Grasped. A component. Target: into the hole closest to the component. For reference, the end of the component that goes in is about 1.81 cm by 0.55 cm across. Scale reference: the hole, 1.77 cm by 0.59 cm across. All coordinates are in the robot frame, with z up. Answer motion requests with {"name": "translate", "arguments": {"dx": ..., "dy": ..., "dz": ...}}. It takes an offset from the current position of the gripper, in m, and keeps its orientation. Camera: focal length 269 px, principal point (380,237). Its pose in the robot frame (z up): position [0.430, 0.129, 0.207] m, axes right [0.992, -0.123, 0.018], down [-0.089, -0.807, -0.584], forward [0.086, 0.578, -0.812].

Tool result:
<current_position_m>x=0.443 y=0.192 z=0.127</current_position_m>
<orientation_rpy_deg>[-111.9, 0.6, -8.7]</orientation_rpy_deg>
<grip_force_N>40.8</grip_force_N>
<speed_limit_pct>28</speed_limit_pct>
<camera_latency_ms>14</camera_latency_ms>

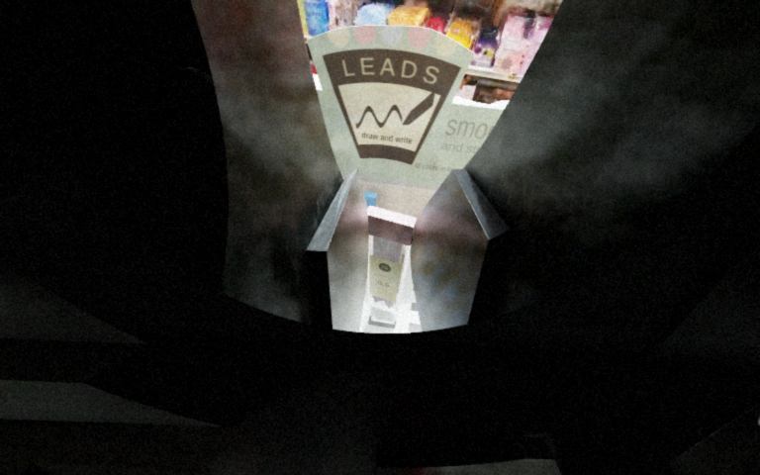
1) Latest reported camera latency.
14 ms
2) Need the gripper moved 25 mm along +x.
{"name": "translate", "arguments": {"dx": 0.025, "dy": 0.000, "dz": 0.000}}
